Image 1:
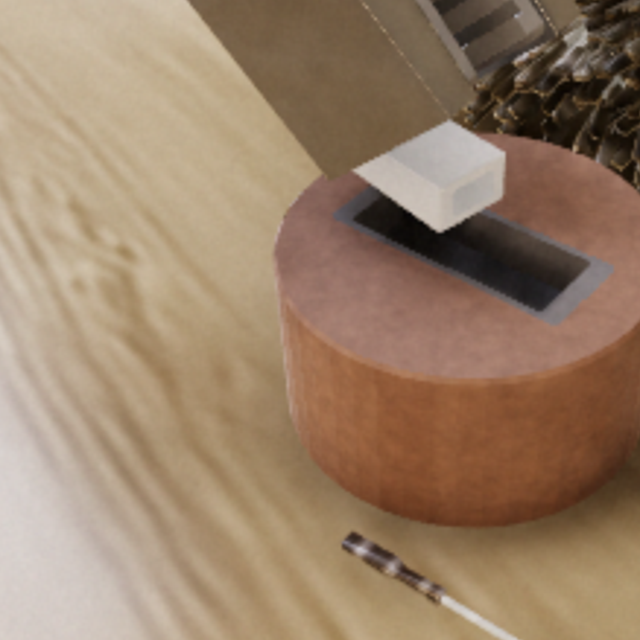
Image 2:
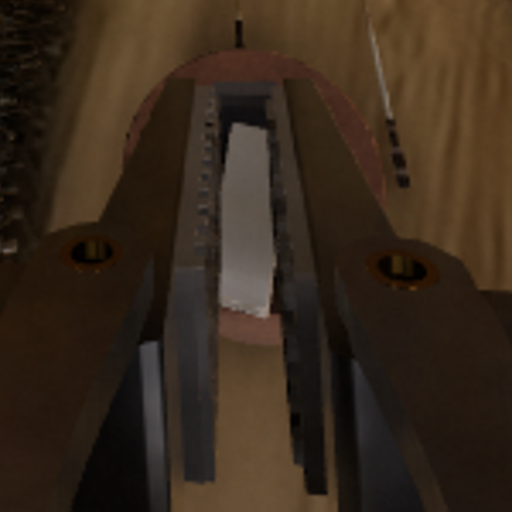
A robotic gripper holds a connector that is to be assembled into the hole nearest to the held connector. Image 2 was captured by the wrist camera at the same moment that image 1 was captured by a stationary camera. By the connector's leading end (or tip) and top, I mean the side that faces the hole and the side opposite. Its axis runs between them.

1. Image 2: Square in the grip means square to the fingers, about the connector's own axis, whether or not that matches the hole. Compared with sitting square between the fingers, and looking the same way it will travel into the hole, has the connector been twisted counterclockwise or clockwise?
clockwise

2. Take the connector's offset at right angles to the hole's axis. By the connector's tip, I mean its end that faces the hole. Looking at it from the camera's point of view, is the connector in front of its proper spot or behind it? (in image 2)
front

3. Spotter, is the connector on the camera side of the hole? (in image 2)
Yes

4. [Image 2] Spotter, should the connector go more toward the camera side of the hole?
No

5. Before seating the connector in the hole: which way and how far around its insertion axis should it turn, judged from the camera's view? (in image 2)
counterclockwise 12°

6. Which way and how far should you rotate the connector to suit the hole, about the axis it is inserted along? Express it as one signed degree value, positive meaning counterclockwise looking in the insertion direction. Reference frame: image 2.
+12°

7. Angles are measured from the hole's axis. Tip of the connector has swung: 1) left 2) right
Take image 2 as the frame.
1

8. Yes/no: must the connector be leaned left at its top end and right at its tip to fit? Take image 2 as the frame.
yes
